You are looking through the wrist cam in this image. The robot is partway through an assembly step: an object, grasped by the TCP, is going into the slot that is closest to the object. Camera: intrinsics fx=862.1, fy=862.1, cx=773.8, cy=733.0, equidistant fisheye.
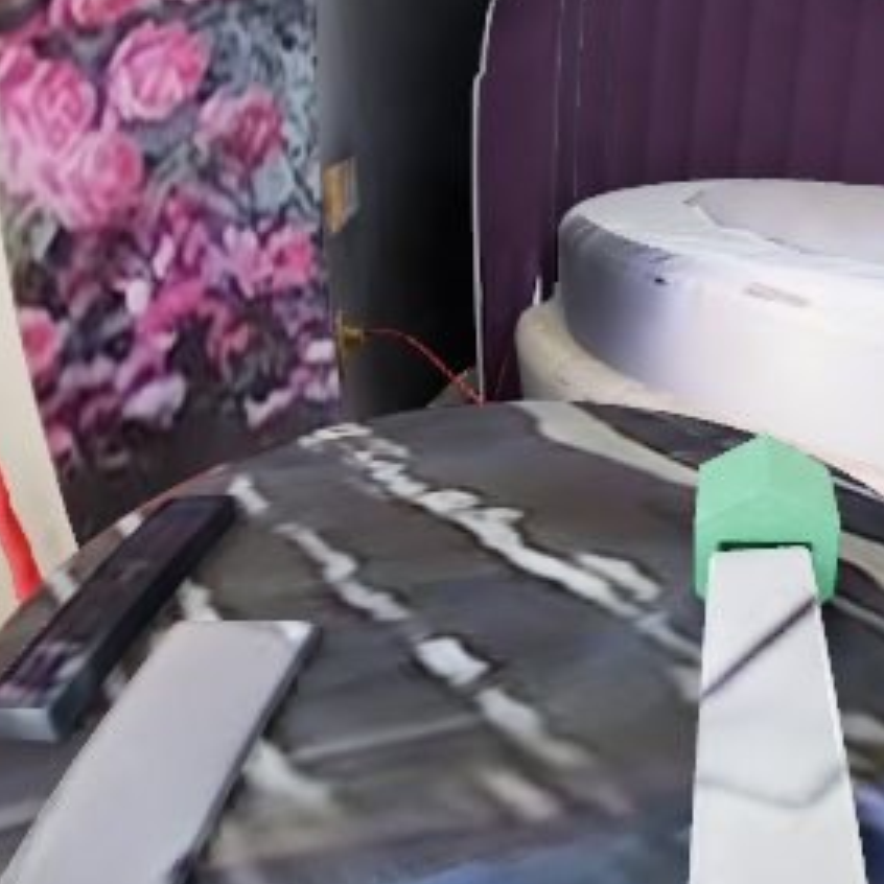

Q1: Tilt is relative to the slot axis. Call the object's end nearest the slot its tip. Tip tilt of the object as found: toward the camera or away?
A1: As found, the tip is tilted 6.1° away from the camera.
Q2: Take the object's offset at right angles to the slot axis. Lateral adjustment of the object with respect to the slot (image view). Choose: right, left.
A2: Right
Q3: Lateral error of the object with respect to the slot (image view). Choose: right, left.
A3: Left
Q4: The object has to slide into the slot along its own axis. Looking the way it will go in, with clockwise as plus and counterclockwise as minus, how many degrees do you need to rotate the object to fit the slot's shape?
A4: +5.6°
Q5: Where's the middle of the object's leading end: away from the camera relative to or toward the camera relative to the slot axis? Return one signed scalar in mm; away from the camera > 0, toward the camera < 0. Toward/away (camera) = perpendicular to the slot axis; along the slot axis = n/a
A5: -0.1
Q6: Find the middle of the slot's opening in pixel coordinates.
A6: [766, 559]
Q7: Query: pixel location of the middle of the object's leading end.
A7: [760, 564]
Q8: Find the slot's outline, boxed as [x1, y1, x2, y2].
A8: [715, 540, 818, 577]
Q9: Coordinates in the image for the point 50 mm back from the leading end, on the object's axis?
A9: [763, 628]
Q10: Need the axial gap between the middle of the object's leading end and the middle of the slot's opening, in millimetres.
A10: 3.6 mm
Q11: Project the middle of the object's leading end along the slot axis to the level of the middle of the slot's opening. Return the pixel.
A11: [760, 559]
